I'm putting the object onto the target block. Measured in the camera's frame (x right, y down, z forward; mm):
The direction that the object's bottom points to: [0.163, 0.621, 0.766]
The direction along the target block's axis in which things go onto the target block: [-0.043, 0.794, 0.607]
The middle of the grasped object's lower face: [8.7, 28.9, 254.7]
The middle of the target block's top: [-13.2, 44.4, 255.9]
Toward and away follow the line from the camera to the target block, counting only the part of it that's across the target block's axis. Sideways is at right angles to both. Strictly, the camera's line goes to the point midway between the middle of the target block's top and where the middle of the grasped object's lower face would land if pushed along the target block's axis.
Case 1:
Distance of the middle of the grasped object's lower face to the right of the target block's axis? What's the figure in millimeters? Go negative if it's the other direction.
21.1

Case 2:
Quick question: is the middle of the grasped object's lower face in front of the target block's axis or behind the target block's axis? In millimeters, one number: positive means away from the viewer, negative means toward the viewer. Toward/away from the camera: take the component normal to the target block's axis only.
9.1

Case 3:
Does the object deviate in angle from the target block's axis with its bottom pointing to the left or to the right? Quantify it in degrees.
11.4° right

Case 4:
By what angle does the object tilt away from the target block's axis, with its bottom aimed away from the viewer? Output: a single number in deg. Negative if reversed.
14.0
